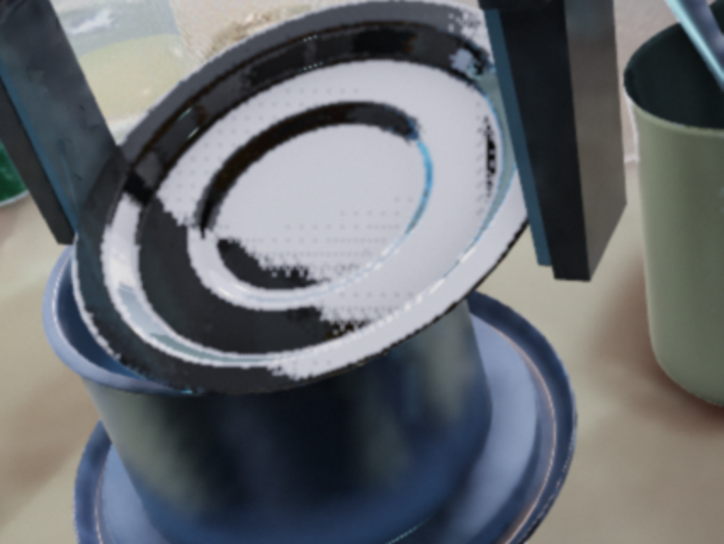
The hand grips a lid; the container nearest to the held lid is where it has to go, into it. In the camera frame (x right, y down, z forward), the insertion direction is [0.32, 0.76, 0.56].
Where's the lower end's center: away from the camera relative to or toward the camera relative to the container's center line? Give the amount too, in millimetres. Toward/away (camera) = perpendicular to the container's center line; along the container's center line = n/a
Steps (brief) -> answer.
Lower end at (314,208), container at (239,243)
Gap along the axis ≈ 12.2 mm
Pushed straight in, it lands at (335,272)
Its miss has a component of 58.8 px toward the camera
Scale that way ≈ 3.54 px/mm
Offset = 58.8 / 3.54 = 16.6 mm
Answer: Toward, 16.6 mm

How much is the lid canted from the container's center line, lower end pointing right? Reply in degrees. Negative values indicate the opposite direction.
9

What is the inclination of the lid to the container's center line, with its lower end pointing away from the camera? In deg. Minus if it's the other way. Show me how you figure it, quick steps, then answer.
If it were straight, the lid would be seen about 58° from end-on
It's seen about 48° from end-on
Its back end leans 58 - 48 = 10° toward the camera, so its lower end points away from the camera
Answer: 10
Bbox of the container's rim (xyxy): [57, 134, 434, 376]
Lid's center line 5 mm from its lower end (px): (301,186)
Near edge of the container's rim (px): (274,362)
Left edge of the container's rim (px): (55,307)
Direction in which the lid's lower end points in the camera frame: [0.44, 0.59, 0.67]
